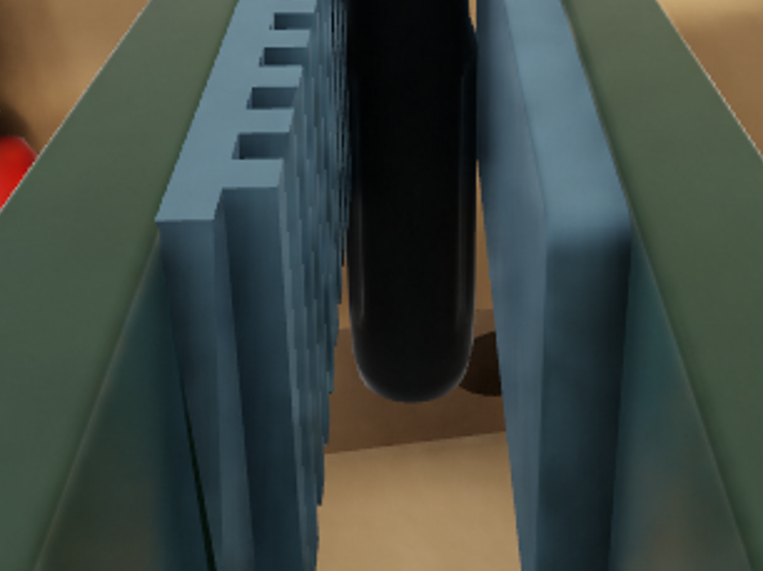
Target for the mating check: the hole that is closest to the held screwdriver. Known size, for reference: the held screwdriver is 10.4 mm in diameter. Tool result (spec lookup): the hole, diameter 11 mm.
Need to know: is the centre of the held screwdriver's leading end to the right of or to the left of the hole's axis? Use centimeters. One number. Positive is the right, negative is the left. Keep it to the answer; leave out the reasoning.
-0.8
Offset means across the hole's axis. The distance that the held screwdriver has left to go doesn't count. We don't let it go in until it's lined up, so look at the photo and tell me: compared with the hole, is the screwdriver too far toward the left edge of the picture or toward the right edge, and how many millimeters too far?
Toward the left edge, 8 mm
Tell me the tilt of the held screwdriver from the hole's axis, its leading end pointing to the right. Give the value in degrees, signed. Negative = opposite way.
-9
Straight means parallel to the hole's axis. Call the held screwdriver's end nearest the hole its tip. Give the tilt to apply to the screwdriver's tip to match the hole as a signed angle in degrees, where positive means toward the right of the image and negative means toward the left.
+9°
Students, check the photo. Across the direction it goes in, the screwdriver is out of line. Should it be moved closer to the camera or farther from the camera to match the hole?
Farther
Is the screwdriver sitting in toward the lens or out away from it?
in
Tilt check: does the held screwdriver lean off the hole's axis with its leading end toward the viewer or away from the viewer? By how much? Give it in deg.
away, 10°
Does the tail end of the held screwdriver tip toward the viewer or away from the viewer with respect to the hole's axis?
toward
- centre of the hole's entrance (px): (506, 360)
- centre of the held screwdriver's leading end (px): (413, 372)
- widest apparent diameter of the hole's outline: 115 px
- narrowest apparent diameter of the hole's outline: 66 px
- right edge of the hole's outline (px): (563, 348)
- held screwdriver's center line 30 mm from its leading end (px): (407, 53)
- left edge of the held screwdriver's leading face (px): (357, 377)
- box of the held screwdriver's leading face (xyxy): [357, 334, 468, 413]
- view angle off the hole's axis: 57°
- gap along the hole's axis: 0.7 cm
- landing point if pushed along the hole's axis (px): (428, 446)
